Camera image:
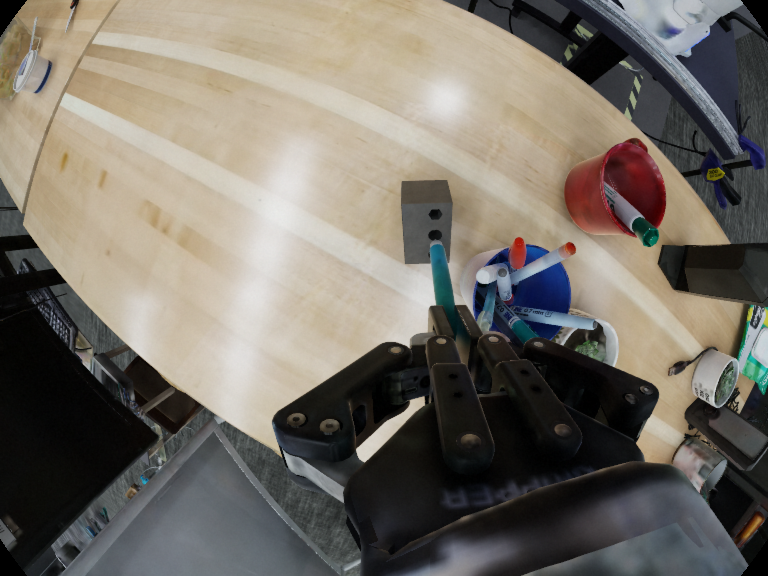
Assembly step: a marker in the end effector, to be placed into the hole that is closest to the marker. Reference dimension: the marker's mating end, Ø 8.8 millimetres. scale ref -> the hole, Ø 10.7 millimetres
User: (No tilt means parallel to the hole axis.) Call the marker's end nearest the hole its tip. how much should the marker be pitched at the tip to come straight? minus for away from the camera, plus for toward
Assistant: +7°
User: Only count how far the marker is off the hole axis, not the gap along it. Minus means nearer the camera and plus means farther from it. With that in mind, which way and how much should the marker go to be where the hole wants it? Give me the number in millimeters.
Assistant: +3 mm
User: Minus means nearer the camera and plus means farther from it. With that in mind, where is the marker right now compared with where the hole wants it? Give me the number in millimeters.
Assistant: -3 mm
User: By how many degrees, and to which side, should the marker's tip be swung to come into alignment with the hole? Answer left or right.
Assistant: 2 degrees, right
